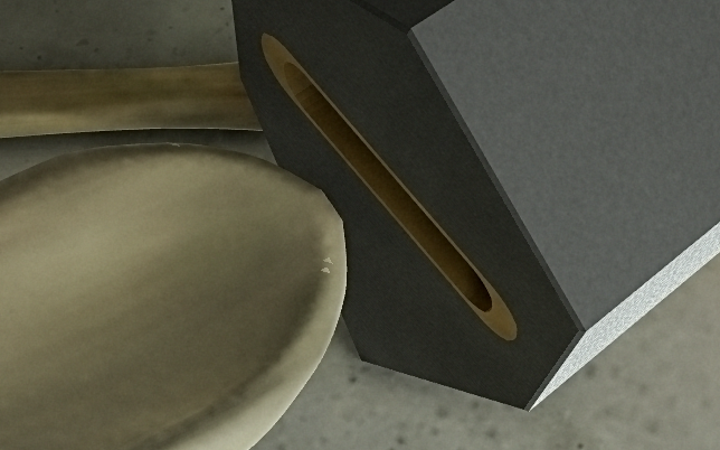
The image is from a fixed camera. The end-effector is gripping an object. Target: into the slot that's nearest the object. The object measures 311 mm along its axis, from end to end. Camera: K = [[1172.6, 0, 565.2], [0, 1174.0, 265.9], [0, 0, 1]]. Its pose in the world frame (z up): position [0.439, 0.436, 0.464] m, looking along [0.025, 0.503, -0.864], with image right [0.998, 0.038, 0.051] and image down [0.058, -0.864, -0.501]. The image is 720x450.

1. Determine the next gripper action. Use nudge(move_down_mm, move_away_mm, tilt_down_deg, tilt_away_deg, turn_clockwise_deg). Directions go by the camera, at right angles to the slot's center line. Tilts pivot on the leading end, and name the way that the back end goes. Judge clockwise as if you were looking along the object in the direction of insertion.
nudge(1.9, 1.2, 7, 5, 0)

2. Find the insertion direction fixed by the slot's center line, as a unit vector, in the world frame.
[0.70, 0.71, 0.00]

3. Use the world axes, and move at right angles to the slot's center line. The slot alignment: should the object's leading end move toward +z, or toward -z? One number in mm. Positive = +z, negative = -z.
-2.0

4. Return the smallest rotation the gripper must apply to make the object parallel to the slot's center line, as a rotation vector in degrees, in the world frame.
[6, -6, 4]
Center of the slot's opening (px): [385, 186]
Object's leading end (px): [332, 209]
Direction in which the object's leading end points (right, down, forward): [0.76, -0.45, 0.47]
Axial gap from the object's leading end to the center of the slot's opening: 10.1 mm
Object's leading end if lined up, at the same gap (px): [337, 219]
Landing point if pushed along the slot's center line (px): [380, 176]
